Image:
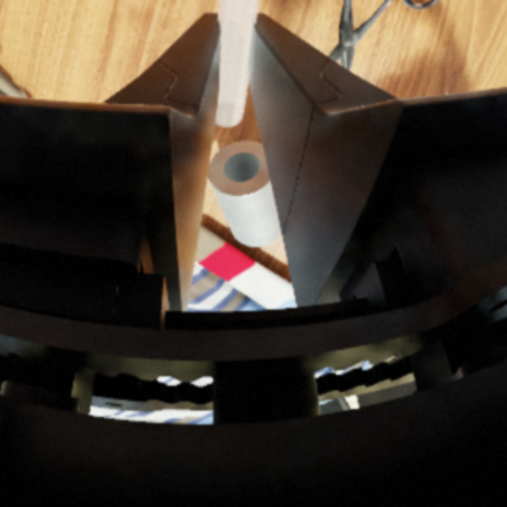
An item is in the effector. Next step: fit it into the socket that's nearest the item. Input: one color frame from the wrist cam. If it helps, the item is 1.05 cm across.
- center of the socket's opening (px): (241, 167)
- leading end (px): (226, 113)
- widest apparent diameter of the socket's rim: 37 px
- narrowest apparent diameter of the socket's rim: 29 px
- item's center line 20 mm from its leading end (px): (231, 75)
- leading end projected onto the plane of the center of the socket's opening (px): (242, 166)

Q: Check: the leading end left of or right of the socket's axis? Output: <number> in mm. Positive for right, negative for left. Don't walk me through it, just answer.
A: 0

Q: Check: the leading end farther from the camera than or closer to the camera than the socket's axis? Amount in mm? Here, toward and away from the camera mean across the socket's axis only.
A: 0 mm

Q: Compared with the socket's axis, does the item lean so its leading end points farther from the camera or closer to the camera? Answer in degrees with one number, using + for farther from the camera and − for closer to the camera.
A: +12

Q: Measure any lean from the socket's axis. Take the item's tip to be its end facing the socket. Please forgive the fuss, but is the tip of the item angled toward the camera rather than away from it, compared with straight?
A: No

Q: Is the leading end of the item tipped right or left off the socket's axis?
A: left

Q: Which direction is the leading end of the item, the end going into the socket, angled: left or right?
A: left
